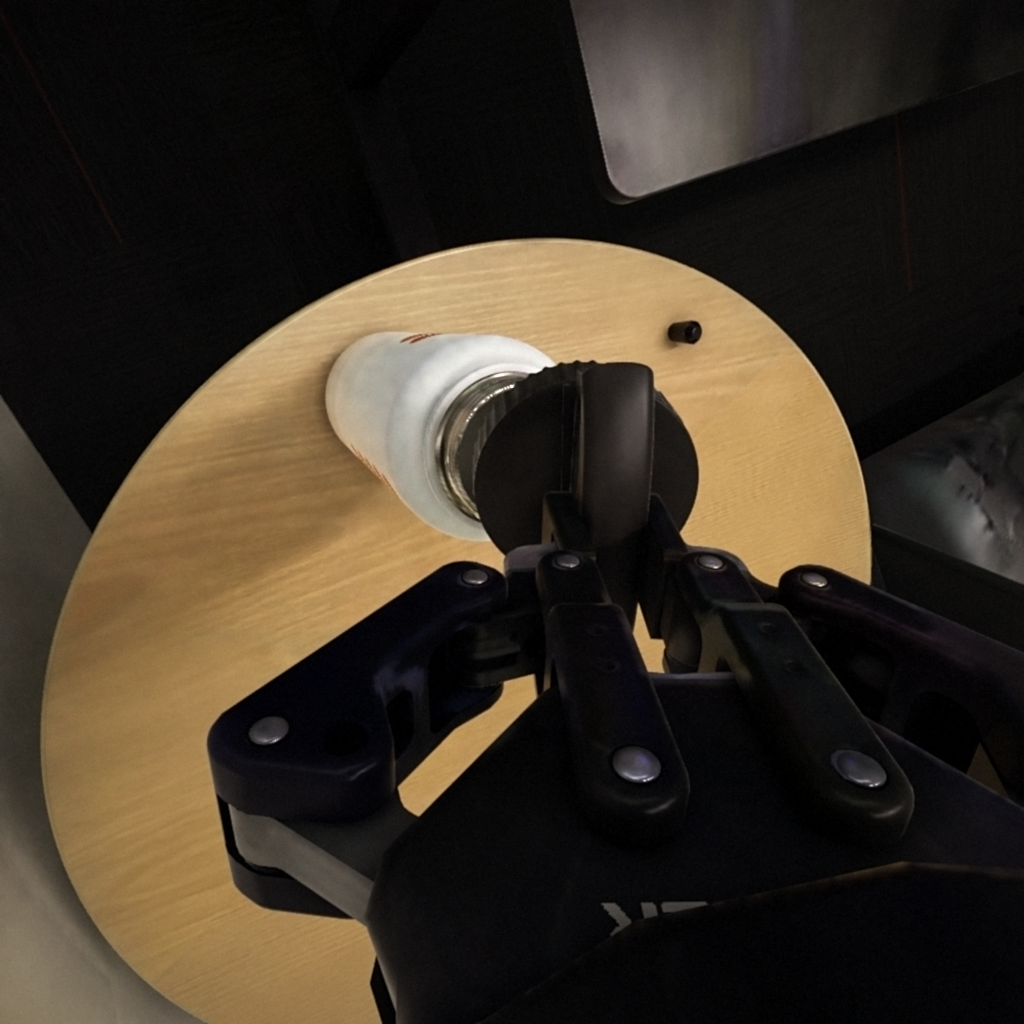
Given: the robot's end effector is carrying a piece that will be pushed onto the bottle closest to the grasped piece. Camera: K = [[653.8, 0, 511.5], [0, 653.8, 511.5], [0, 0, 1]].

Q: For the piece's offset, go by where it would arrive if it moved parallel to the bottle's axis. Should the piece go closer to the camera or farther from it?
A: Farther

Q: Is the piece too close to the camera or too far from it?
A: Too close

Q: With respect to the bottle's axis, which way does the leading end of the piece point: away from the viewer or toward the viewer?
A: away

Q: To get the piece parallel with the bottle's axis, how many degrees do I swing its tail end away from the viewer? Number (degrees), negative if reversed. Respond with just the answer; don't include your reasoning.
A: 15

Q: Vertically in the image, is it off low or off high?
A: High

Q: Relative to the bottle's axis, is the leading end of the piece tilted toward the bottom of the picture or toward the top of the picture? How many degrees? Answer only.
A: 19° up

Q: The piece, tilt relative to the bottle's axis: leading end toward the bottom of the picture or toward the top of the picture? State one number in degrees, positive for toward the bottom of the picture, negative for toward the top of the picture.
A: -19
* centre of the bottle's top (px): [524, 457]
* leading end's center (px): [578, 463]
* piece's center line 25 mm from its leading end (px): [588, 496]
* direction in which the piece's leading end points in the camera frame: [-0.03, -0.45, 0.89]
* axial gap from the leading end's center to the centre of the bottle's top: 42.6 mm
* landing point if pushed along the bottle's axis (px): [525, 443]
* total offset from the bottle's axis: 5.6 mm
